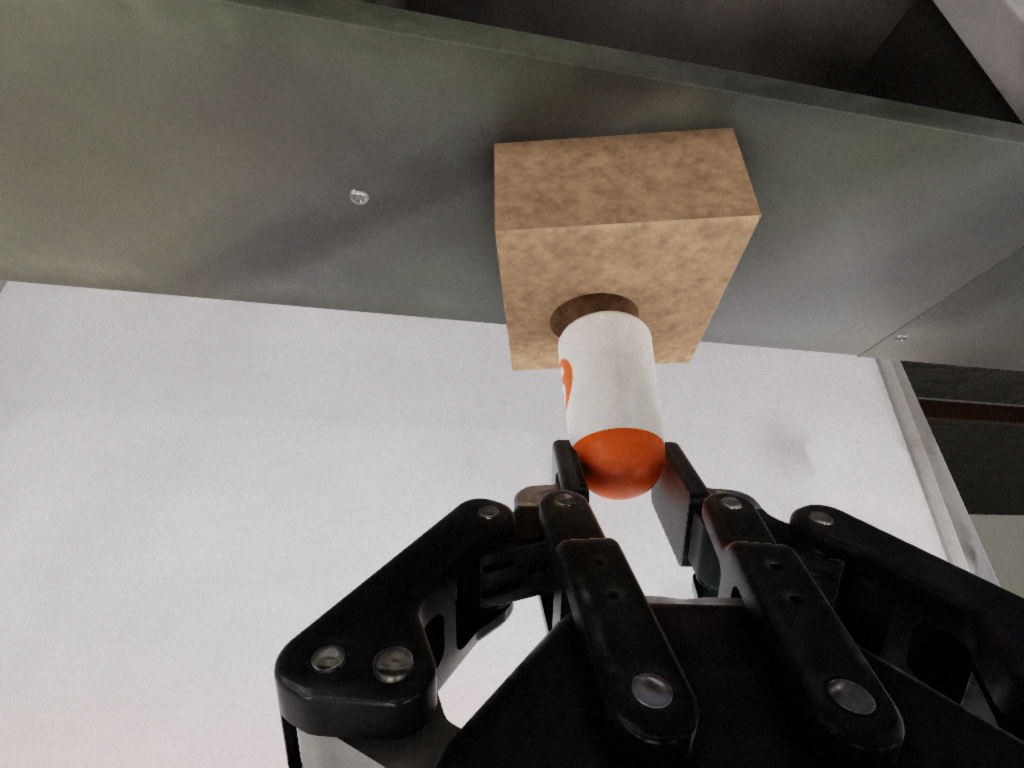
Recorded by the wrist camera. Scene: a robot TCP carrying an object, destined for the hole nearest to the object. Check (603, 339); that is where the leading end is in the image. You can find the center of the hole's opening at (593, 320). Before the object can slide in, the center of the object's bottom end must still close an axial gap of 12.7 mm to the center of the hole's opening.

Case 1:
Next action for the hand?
Tilt the object's rear end 9° away from the camera, pivoting on its leading end. Move the object 2.7 mm left and 5.9 mm away from the camera. Then slide it straight in.
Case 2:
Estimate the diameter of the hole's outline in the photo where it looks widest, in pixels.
90 px
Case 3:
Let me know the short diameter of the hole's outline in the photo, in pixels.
50 px
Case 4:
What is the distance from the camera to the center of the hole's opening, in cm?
20.4 cm
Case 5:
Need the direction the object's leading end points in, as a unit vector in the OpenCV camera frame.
[0.01, -0.81, 0.59]
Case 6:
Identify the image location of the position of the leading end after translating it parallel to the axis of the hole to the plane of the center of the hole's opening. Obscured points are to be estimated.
(600, 310)
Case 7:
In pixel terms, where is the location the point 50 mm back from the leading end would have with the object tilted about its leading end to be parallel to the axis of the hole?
(619, 471)
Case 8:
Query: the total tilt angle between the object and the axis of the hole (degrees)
9°
